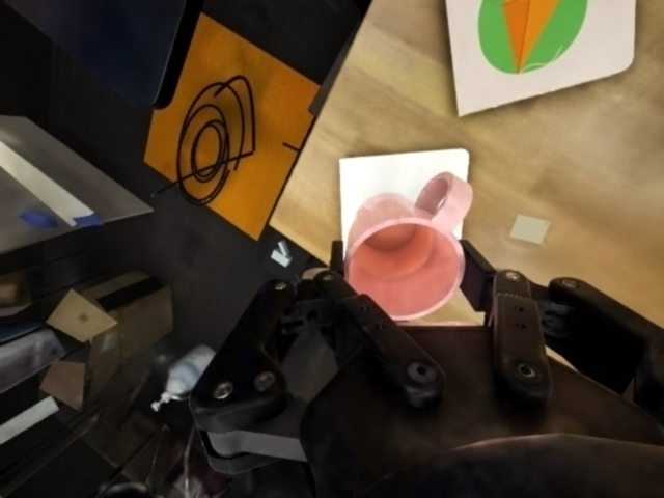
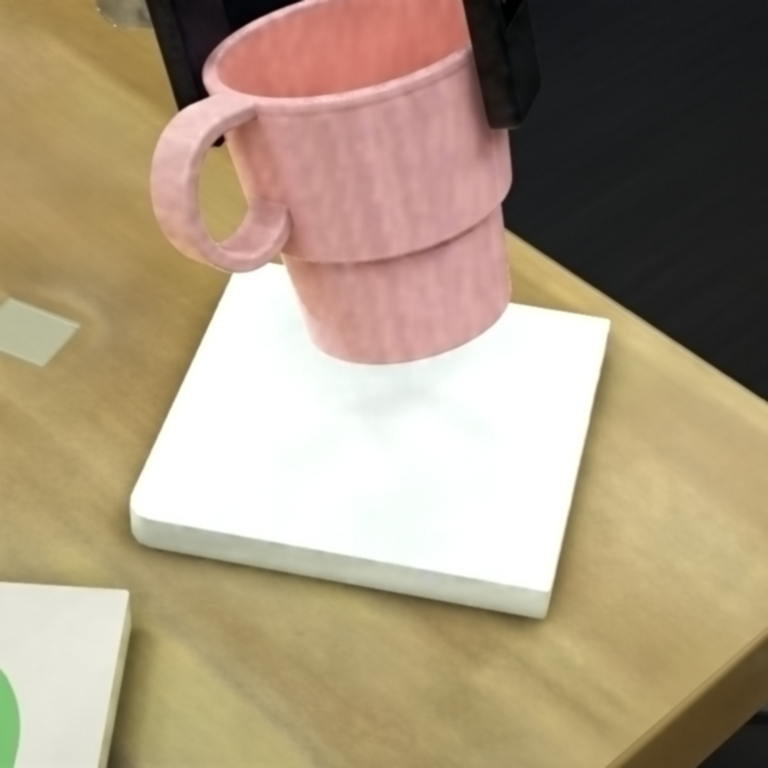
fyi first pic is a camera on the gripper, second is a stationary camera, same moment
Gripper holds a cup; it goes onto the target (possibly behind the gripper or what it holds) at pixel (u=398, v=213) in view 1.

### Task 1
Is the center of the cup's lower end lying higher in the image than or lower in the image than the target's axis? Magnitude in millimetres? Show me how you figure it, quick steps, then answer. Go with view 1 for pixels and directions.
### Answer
Leading end at [386, 224], target at [398, 213]
Gap along the axis ≈ 31.6 mm
Pushed straight on, it lands at [392, 214]
Its miss has a component of 1.6 px toward the bottom of the picture
Scale that way ≈ 1.23 px/mm
Offset = 1.6 / 1.23 = 1.3 mm
Final answer: 1.3 mm lower
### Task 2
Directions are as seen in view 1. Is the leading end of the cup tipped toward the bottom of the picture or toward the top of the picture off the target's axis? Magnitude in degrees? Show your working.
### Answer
Leading end at [386, 224]
50 mm back along its center line: [398, 259]
If it were straight, that would be at [371, 245]
The difference has a component of 11.9 px toward the bottom of the picture
At about 1.68 px/mm, that's 11.9 / 1.68 = 7.1 mm
Its tail end leans asin(7.1 / 50) = 8° that way, so its leading end points toward the top of the picture
Final answer: 8° up
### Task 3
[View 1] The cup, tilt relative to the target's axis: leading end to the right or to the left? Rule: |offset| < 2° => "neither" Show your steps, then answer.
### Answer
Leading end at [386, 224]
50 mm back along its center line: [398, 259]
If it were straight, that would be at [371, 245]
The difference has a component of 26.6 px to the right
At about 1.8 px/mm, that's 26.6 / 1.8 = 14.8 mm
Its tail end leans asin(14.8 / 50) = 17° that way, so its leading end points to the left
Final answer: left
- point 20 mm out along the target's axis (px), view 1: [394, 219]
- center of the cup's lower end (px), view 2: [408, 311]
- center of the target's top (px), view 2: [382, 410]
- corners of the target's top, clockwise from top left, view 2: [235, 251], [610, 319], [557, 599], [122, 512]
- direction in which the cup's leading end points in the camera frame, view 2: [0.20, 0.84, 0.51]
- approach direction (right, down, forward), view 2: [-0.05, 0.71, 0.70]
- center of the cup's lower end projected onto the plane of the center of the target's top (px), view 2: [400, 410]
